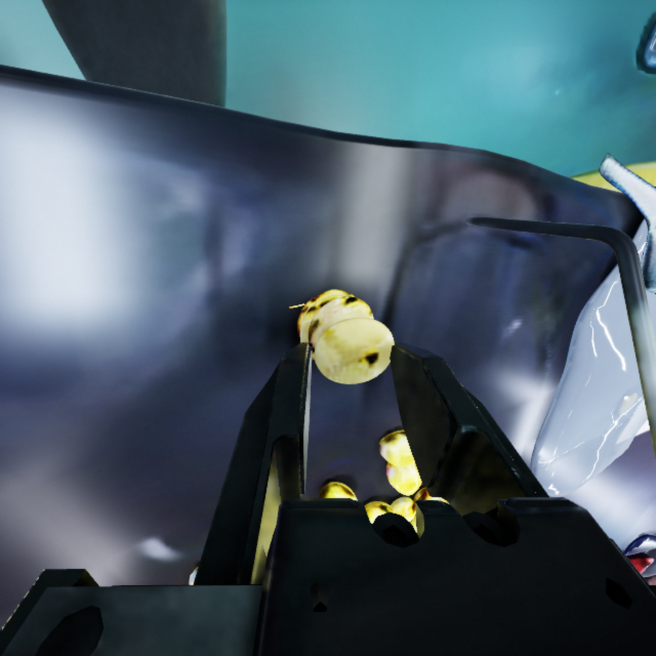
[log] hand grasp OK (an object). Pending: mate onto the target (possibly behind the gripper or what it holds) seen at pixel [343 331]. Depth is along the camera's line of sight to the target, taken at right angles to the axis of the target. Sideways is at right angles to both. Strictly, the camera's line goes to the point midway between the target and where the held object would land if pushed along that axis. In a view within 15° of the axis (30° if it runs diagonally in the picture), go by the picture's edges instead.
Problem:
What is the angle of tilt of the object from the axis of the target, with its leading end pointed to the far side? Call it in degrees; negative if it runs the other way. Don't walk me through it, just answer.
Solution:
3
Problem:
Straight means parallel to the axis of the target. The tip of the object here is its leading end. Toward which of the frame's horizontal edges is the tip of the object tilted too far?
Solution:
Toward the top edge
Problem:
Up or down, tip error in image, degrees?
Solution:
Up 17°
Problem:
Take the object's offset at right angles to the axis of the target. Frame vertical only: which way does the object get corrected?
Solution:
Toward the top
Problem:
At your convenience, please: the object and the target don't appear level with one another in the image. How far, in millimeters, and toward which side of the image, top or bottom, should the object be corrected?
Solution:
Toward the top, 3 mm
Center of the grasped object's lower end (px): [353, 350]
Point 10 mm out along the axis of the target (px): [352, 340]
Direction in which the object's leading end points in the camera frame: [-0.12, -0.52, 0.85]
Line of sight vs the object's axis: 38 degrees
